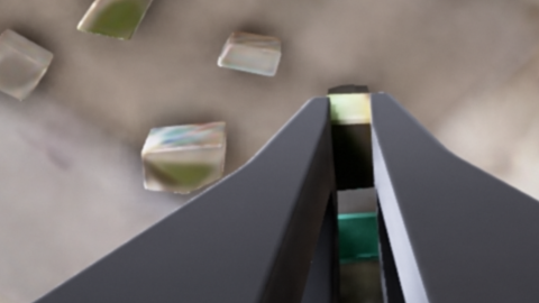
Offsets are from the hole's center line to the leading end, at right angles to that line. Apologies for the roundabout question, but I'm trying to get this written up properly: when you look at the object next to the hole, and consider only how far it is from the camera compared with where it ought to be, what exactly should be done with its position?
Move it closer to the camera
